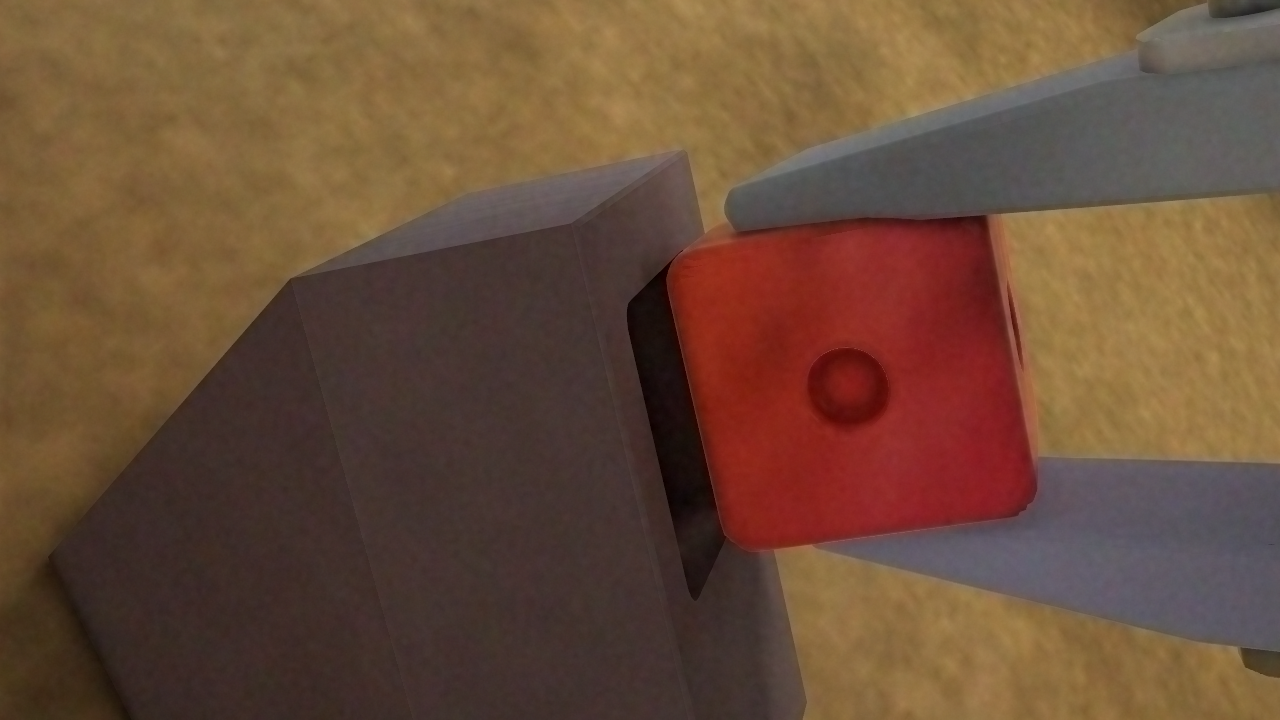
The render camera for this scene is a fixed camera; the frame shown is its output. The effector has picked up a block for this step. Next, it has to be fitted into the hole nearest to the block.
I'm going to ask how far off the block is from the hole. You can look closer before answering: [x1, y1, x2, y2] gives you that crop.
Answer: [310, 10, 1020, 720]
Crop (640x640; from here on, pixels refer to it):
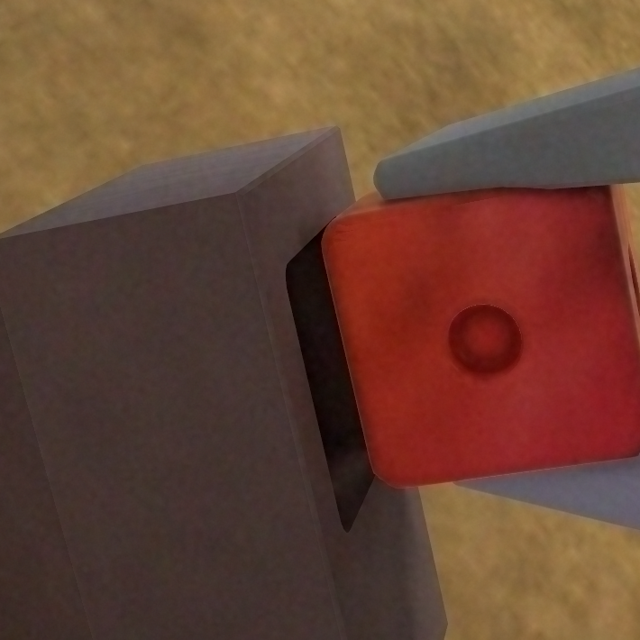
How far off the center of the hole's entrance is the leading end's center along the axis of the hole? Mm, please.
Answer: 4.7 mm
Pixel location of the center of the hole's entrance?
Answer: (342, 365)
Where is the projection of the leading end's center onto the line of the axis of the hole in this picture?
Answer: (377, 359)
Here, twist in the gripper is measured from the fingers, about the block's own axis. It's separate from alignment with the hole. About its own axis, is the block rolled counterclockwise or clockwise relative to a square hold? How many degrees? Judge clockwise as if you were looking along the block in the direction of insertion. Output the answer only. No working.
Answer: clockwise, 5 degrees
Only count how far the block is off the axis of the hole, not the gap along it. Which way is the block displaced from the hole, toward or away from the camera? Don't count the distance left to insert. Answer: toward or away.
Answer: toward
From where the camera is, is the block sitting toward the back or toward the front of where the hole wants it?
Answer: front
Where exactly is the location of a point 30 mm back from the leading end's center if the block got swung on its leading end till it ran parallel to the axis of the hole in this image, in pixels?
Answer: (604, 291)
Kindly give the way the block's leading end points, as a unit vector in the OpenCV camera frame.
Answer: [-0.94, 0.16, 0.29]
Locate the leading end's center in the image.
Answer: (370, 329)
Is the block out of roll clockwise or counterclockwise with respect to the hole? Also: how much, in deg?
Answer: clockwise, 1 degree
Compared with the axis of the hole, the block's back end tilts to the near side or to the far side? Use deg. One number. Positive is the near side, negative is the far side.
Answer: 1
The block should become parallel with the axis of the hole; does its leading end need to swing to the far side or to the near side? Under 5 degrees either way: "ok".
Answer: ok
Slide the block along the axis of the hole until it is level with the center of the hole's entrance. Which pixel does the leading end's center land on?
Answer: (334, 335)
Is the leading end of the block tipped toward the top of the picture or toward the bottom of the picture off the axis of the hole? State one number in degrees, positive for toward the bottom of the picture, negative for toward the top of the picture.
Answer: 0
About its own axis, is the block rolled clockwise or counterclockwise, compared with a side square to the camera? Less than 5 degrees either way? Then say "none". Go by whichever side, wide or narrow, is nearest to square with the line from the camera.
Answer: counterclockwise
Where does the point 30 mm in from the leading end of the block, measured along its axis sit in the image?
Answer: (604, 290)
